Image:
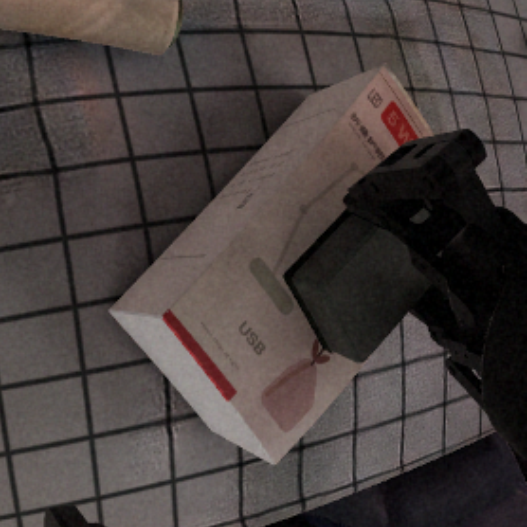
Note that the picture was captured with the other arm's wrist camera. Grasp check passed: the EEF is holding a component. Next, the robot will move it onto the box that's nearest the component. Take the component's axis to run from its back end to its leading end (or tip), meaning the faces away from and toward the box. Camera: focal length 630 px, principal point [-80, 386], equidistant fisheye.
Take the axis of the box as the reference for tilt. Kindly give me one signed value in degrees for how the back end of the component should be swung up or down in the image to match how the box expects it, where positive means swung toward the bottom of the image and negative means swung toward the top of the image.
-8°
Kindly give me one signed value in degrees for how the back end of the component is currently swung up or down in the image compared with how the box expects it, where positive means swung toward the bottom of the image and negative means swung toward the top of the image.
+8°
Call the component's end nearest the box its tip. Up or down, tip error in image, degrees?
Up 8°
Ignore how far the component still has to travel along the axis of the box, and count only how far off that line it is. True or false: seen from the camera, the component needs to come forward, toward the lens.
True
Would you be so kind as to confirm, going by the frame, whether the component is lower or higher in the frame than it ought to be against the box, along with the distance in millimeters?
Higher, 4.4 mm
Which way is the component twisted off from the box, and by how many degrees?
Clockwise, 2°
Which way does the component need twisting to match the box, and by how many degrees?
Counterclockwise, 2°
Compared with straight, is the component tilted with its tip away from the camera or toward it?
It's tilted with its tip toward the camera.
